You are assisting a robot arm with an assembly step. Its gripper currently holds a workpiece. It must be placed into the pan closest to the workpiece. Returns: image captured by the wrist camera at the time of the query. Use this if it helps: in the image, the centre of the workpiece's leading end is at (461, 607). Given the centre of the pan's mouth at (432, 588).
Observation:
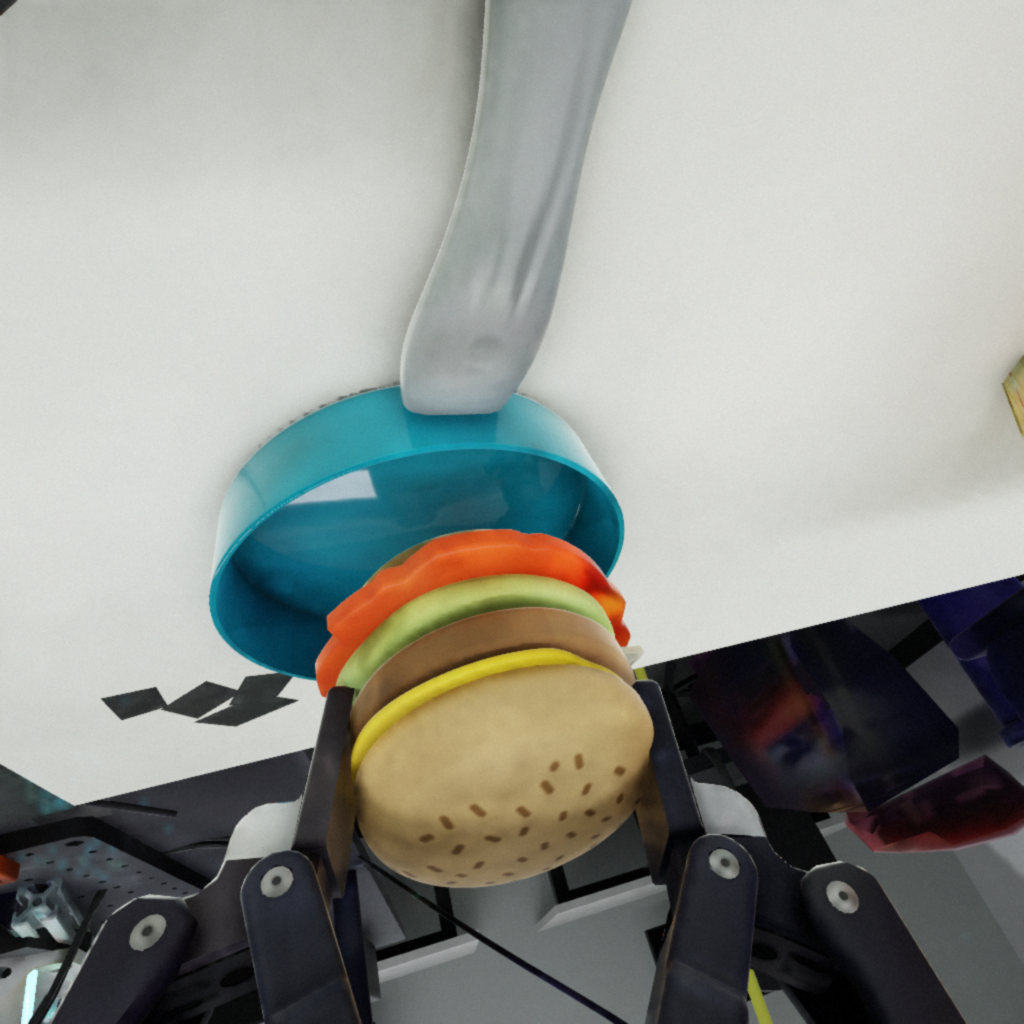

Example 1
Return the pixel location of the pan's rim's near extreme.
(397, 458)

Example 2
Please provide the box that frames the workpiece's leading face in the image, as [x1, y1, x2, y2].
[350, 526, 562, 675]

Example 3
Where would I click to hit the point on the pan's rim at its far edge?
(454, 667)

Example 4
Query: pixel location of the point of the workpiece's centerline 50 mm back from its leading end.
(508, 779)

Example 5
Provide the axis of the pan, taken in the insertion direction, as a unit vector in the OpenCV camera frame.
[-0.26, -0.77, 0.58]

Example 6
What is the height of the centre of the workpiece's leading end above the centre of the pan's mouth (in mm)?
8.8 mm

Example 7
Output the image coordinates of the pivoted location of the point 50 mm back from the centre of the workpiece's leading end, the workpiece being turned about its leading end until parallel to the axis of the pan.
(508, 796)

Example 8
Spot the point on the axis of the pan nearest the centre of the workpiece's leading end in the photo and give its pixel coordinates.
(439, 615)

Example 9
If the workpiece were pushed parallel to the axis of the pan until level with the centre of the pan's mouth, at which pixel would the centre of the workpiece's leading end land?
(454, 581)

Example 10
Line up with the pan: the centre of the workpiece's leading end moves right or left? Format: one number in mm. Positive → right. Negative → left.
-6.3

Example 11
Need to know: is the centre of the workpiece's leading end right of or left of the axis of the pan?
Right

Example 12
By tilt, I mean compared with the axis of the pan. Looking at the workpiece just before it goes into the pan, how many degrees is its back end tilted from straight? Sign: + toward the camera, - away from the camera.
+12°

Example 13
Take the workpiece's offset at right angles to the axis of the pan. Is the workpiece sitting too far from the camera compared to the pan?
No

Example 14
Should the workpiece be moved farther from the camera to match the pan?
Yes

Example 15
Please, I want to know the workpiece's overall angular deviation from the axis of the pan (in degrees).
12°
